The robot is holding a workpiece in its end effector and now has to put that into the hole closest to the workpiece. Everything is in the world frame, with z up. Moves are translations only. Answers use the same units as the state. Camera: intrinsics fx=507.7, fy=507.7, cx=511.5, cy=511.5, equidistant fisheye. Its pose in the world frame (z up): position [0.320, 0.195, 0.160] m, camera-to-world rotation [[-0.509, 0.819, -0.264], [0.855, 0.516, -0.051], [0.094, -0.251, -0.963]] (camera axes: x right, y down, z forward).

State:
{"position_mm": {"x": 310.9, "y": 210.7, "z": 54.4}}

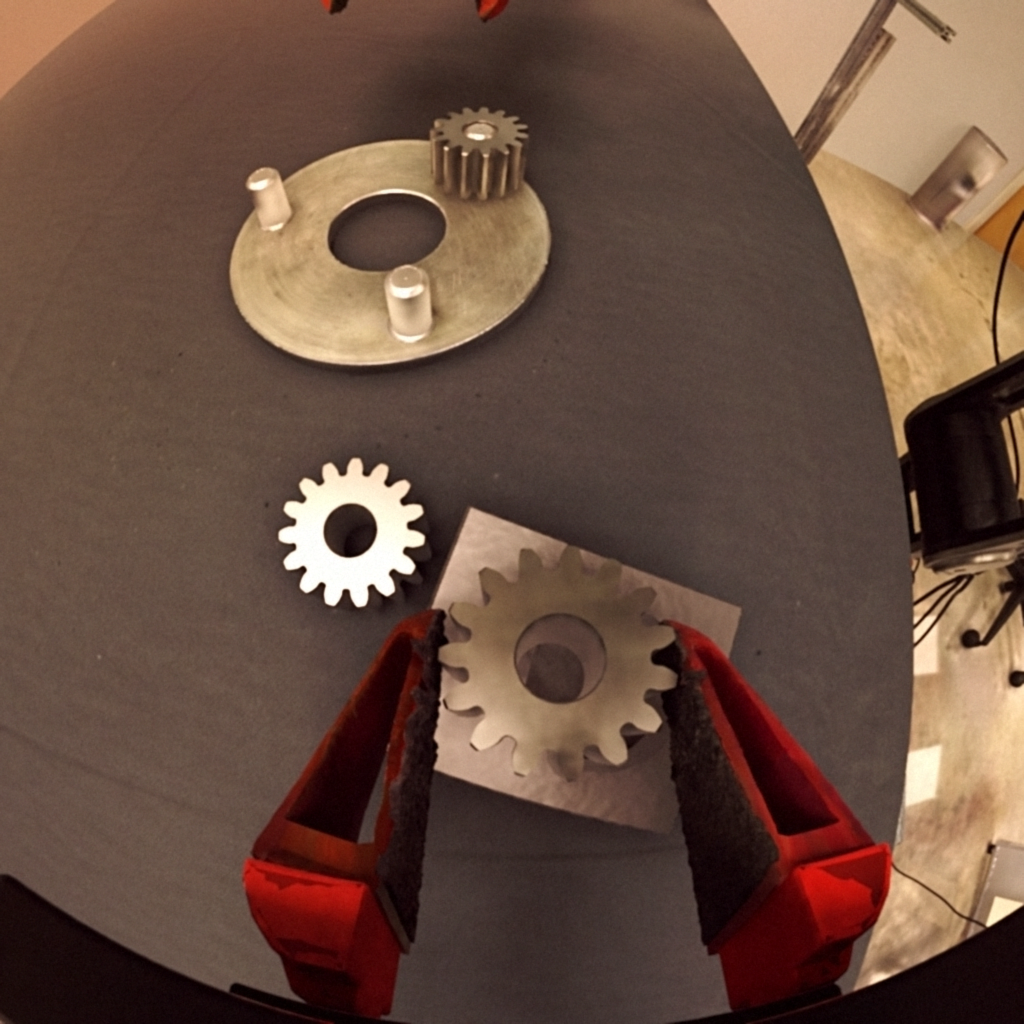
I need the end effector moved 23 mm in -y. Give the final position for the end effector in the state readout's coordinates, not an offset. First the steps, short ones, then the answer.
Now at {"x": 310.9, "y": 210.7, "z": 54.4}
Move by {"x": 0.0, "y": -23.0, "z": 0.0}
x: 310.9 + 0.0 = 310.9
y: 210.7 - 23.0 = 187.7
z: 54.4 + 0.0 = 54.4
So: {"x": 310.9, "y": 187.7, "z": 54.4}
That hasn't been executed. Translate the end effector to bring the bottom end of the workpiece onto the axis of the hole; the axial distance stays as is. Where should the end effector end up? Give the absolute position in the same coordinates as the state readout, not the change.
{"x": 305.8, "y": 228.5, "z": 54.4}
